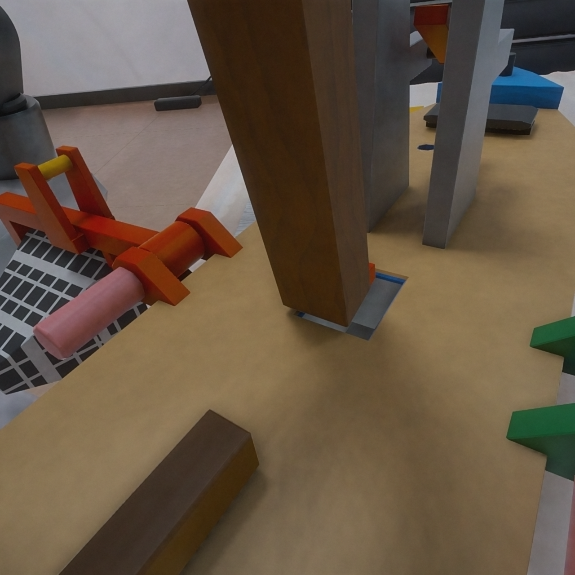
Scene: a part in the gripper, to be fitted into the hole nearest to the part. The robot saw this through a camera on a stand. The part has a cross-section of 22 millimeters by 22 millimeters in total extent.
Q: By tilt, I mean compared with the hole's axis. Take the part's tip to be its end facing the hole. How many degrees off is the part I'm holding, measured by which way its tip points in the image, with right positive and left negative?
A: 4°

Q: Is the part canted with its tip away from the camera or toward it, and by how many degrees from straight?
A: Tip away from the camera, 10°

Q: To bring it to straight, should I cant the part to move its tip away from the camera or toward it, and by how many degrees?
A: Tip toward the camera, 10°

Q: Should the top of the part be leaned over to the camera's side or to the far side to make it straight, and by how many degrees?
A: To the far side, 10 degrees.

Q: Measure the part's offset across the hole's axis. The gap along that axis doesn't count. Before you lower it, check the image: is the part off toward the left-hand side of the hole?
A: Yes

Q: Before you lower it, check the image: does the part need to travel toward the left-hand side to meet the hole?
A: No

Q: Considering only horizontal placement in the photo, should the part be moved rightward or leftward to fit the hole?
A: It should be moved rightward.

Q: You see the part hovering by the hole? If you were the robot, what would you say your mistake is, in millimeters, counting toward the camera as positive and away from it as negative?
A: +2 mm
